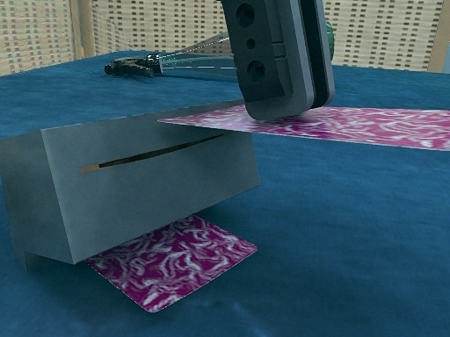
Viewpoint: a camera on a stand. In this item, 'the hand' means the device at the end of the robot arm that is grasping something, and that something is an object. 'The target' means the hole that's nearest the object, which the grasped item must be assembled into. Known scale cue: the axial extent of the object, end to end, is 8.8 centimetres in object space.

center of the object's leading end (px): [207, 111]
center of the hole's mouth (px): [170, 149]
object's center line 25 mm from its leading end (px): [263, 115]
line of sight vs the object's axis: 51.1 deg
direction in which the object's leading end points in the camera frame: [-0.80, -0.13, 0.58]
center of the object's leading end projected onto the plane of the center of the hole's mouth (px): [201, 112]
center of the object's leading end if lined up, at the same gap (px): [176, 149]

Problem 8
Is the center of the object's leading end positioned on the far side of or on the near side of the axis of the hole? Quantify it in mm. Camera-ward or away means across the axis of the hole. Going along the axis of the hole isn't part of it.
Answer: 18.3 mm to the far side

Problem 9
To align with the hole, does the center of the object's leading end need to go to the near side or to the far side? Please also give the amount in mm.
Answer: 18.3 mm to the near side

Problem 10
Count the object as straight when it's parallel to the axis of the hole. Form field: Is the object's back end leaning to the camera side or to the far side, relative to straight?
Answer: The back end leans 5.5° to the far side.

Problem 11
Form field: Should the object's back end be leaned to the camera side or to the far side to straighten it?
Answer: The back end should be leaned 5.5° to the camera side.

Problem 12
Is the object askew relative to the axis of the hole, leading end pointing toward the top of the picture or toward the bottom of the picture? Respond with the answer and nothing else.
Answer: up

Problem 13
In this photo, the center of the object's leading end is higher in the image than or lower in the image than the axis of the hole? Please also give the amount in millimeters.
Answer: 11.8 mm higher

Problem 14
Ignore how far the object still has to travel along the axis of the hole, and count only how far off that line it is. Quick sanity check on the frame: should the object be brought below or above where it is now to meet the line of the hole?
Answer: Below
